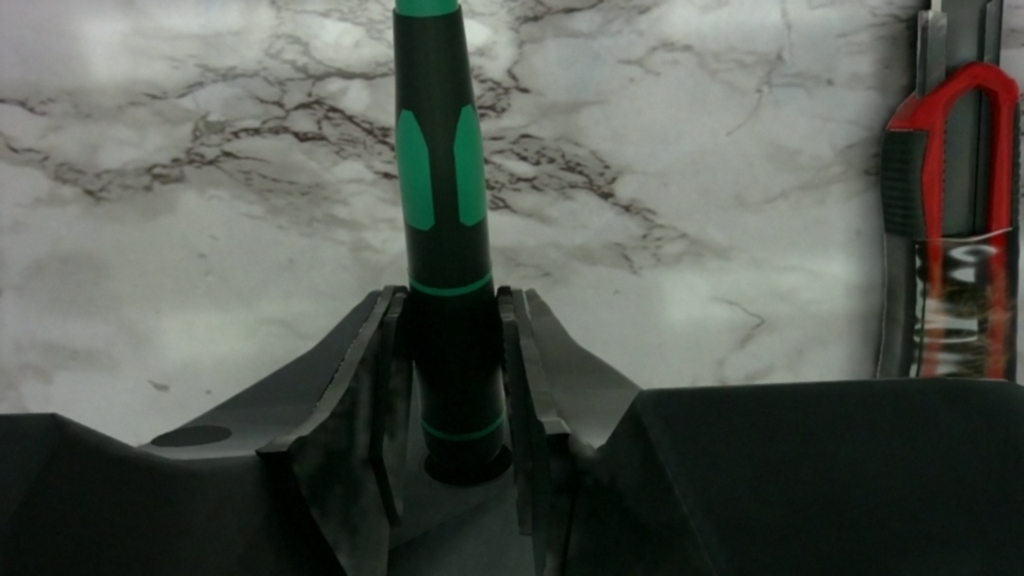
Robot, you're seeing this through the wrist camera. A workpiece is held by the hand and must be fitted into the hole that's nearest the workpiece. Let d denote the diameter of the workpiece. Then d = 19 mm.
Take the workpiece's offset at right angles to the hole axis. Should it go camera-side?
Yes.

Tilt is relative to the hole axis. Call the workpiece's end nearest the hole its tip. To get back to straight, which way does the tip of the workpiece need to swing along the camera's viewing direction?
Toward the camera

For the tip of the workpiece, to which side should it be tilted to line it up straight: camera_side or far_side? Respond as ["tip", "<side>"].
["tip", "camera_side"]

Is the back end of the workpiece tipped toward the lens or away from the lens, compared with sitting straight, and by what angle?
Toward the lens, 17°
